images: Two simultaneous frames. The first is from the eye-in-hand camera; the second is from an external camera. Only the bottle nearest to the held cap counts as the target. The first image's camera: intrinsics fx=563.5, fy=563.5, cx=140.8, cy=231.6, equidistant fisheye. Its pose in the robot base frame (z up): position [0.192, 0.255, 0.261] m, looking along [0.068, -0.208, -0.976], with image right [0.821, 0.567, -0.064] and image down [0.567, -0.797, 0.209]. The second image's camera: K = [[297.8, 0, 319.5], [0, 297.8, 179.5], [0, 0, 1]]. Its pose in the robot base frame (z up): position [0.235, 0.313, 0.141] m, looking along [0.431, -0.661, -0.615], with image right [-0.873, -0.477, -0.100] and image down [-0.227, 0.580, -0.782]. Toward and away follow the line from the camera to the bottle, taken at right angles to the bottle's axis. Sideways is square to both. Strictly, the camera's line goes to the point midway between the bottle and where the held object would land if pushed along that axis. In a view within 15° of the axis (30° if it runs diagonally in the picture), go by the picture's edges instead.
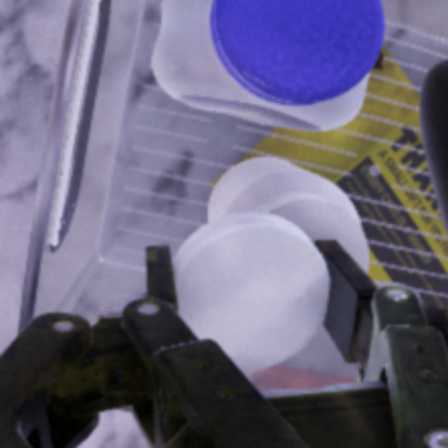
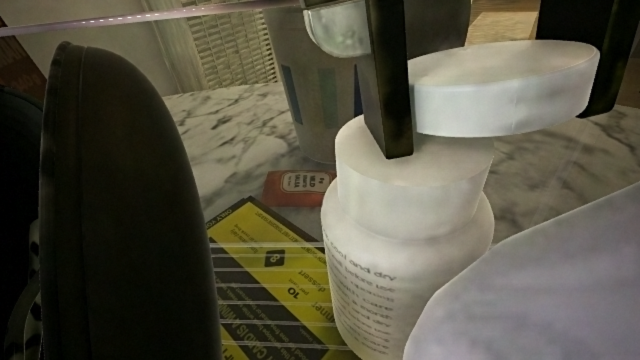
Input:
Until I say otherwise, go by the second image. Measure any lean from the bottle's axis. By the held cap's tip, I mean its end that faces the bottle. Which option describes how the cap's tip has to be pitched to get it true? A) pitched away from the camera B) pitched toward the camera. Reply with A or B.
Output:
A

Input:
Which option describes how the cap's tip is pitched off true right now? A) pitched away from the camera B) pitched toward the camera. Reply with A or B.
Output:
B

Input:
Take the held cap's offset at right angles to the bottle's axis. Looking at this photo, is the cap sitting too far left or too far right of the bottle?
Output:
It's sitting too far right.

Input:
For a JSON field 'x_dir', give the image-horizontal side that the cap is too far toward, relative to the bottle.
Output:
right

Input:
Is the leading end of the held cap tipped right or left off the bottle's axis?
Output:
Right

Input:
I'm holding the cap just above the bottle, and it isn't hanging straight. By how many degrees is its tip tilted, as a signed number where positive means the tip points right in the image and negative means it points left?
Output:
8°

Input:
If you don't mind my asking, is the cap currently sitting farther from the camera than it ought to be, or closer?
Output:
farther

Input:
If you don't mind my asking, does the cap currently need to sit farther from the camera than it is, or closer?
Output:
closer
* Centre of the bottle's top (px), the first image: (307,265)
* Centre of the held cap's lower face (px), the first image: (245,285)
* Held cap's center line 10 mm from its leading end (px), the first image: (251,301)
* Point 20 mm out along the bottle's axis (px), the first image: (322,284)
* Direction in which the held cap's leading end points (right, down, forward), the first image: [-0.02, -0.36, 0.93]
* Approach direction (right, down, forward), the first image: [0.06, -0.21, 0.98]
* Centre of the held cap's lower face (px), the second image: (475,103)
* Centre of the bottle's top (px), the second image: (409,138)
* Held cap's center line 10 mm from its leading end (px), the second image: (477,65)
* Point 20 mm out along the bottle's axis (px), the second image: (417,63)
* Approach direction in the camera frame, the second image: [0.10, 0.78, 0.61]
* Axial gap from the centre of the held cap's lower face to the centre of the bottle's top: 5.1 mm
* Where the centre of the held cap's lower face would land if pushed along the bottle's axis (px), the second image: (471,120)
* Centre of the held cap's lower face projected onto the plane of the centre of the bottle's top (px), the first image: (243,280)
